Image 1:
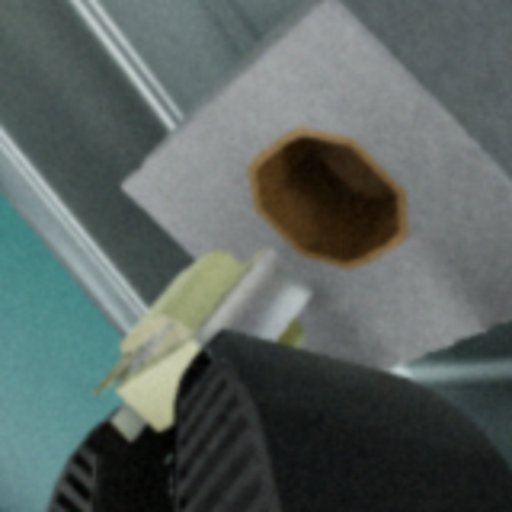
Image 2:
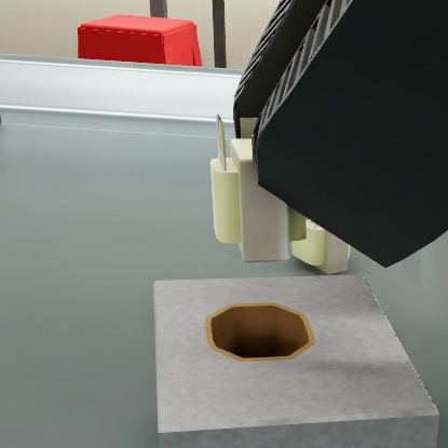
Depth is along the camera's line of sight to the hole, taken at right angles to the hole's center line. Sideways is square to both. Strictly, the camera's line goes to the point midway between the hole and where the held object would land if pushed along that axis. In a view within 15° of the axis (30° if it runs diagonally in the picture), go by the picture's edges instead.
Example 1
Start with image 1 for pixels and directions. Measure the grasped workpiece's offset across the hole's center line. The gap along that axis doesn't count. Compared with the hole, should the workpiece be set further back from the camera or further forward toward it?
Further forward

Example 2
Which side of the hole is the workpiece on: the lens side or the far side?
the far side

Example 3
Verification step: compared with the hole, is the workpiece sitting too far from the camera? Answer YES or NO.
YES

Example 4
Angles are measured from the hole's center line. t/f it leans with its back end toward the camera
true

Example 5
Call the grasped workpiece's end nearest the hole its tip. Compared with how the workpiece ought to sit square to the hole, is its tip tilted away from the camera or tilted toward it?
Away from the camera

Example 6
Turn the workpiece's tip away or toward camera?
toward
